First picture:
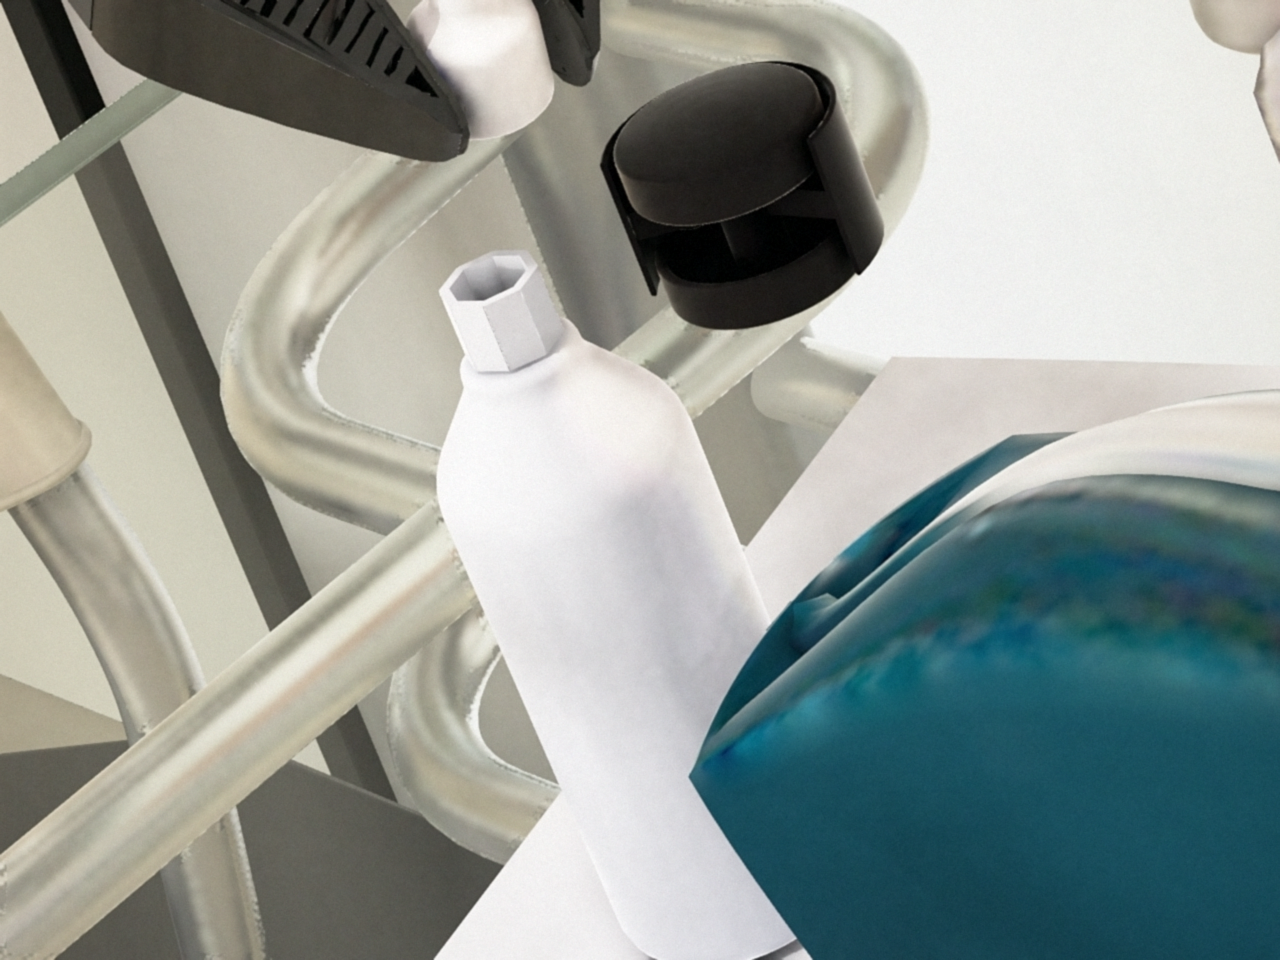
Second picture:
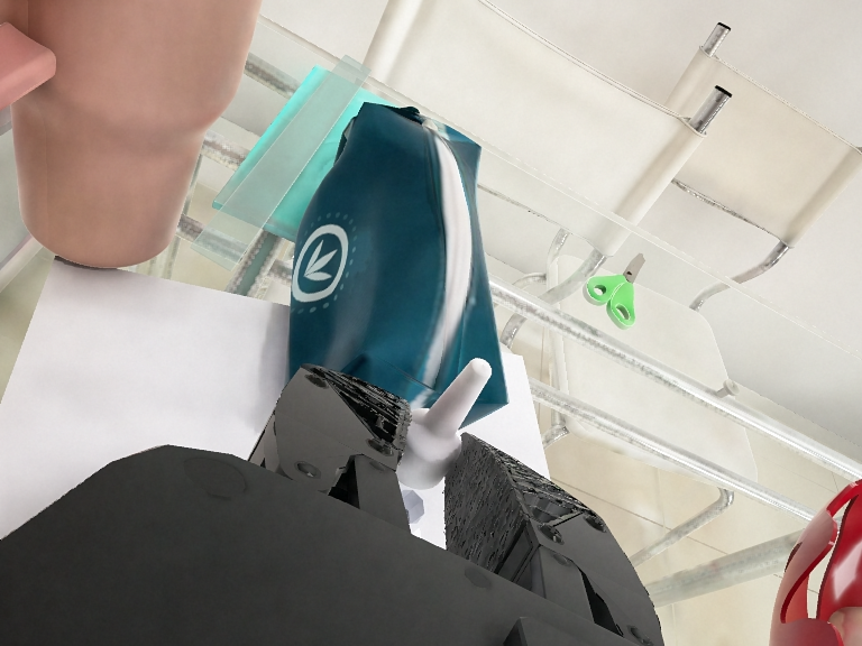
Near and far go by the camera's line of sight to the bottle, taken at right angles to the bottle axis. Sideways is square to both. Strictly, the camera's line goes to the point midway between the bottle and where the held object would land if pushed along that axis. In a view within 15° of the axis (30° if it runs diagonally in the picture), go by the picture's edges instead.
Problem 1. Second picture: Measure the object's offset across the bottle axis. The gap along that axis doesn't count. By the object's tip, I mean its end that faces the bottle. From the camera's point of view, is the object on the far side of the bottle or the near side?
The near side
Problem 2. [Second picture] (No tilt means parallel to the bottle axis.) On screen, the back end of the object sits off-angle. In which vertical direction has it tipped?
Up
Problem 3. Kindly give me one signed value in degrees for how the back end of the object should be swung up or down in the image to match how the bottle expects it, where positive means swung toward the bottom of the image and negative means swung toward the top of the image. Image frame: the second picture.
+8°
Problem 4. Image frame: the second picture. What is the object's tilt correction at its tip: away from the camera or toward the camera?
The tip needs 9° away from the camera.
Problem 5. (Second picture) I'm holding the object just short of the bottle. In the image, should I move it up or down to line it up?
down
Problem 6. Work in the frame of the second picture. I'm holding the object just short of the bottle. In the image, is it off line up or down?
up
